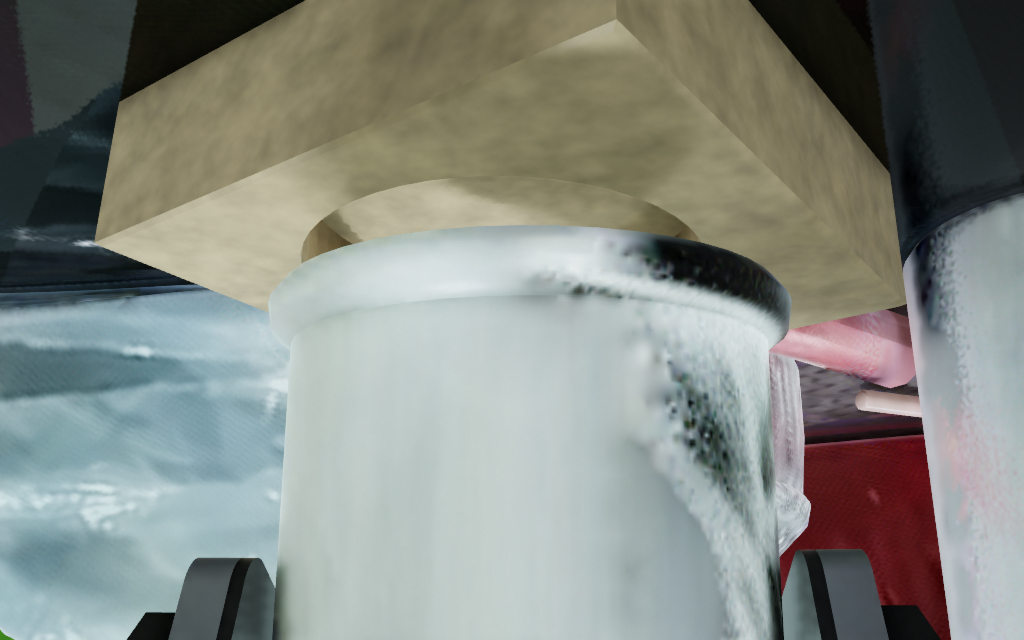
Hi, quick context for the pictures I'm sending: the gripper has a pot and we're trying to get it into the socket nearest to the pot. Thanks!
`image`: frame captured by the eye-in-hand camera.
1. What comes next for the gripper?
Tilt the pot's back end 7.7° closer to the camera, pivoting on its leading end. Shift the pot 3.7 mm left and 33.1 mm farther from the camera. Then push it straight in.

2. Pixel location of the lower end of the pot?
[528, 302]

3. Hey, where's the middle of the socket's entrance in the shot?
[503, 273]

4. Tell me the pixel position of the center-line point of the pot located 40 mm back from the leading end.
[527, 627]

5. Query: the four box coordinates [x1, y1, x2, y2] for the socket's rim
[301, 176, 707, 341]

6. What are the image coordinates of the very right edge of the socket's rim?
[704, 277]

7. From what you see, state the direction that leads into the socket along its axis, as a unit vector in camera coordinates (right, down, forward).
[0.02, -0.93, 0.36]

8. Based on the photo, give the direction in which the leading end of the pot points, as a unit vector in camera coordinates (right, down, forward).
[0.01, -0.97, 0.23]

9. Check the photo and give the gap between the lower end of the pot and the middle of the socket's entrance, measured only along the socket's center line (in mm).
18.6 mm

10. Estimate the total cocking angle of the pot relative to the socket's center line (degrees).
7.7°
